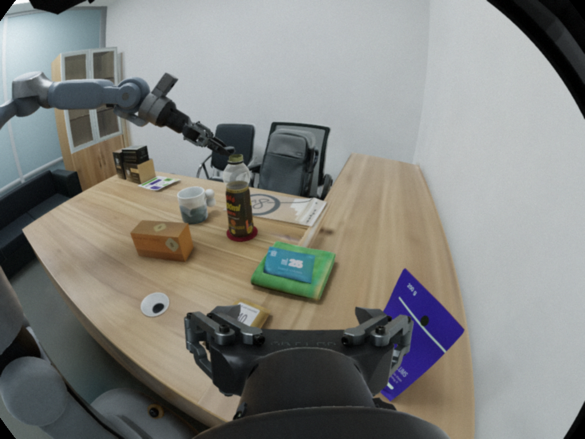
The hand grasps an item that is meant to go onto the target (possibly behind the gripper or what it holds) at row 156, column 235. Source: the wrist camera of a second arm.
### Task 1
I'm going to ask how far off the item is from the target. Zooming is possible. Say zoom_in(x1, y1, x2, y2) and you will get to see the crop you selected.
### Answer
zoom_in(180, 120, 280, 220)
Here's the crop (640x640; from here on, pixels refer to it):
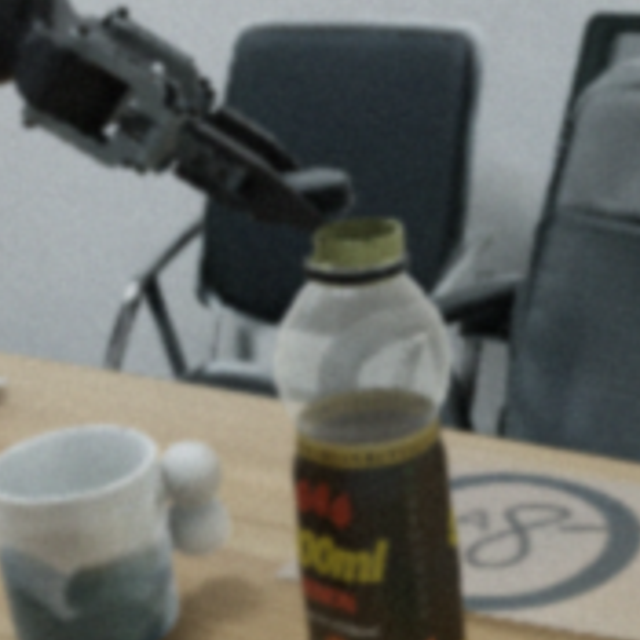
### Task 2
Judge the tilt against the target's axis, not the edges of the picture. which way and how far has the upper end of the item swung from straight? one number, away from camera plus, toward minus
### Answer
+4°
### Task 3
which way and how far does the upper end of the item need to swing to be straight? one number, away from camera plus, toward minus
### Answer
-4°
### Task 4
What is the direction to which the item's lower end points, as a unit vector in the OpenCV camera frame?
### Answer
[0.02, 0.88, 0.47]
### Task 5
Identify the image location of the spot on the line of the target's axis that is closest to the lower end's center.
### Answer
(356, 209)
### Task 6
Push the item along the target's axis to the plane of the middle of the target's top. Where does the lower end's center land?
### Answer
(303, 233)
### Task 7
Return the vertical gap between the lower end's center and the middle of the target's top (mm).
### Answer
8.9 mm
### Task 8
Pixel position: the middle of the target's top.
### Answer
(358, 230)
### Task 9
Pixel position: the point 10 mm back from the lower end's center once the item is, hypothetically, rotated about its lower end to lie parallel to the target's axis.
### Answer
(300, 187)
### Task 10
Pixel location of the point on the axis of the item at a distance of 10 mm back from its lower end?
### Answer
(299, 186)
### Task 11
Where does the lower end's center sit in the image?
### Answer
(301, 211)
